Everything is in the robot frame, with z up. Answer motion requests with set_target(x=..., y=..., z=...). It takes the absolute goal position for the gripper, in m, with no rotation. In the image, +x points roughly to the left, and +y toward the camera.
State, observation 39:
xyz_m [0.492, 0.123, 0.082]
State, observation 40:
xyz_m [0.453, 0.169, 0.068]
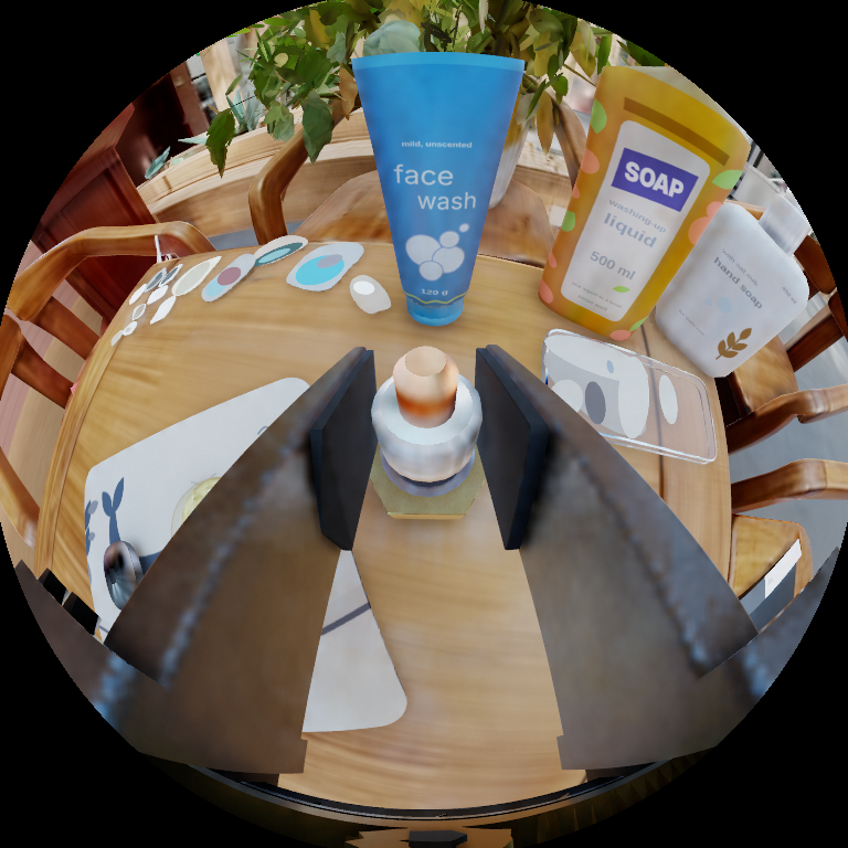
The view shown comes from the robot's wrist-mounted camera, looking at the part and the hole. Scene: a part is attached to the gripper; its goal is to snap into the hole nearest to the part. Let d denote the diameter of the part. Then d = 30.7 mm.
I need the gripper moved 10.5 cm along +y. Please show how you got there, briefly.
Now at [0.453, 0.169, 0.068]
Move by [0.000, 0.105, 0.000]
x: 0.453 + 0.000 = 0.453
y: 0.169 + 0.105 = 0.274
z: 0.068 + 0.000 = 0.068
Answer: set_target(x=0.453, y=0.274, z=0.068)
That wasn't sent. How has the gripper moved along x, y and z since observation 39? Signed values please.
[-0.039, 0.046, -0.014]
